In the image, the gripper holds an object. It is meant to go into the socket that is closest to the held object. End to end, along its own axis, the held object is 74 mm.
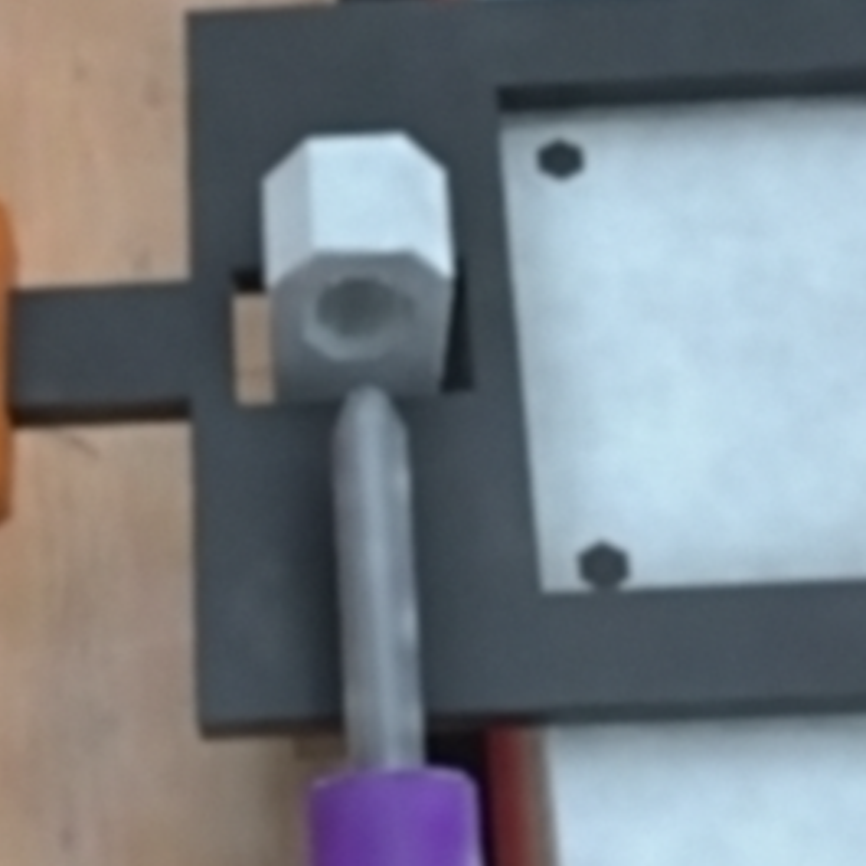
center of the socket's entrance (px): x=358, y=319
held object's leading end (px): x=366, y=392
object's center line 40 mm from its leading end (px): x=390, y=850
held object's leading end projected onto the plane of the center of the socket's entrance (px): x=361, y=305
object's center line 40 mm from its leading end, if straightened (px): x=390, y=828
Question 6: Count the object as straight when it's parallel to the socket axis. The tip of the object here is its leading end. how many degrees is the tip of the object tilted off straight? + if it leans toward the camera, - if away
+11°
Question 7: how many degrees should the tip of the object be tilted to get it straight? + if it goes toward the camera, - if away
-11°
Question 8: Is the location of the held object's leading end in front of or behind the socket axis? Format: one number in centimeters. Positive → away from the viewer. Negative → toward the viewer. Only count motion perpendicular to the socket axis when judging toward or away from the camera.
-0.16
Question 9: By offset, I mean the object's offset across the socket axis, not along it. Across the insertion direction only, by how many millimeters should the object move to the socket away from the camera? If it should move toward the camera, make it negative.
+1.6 mm
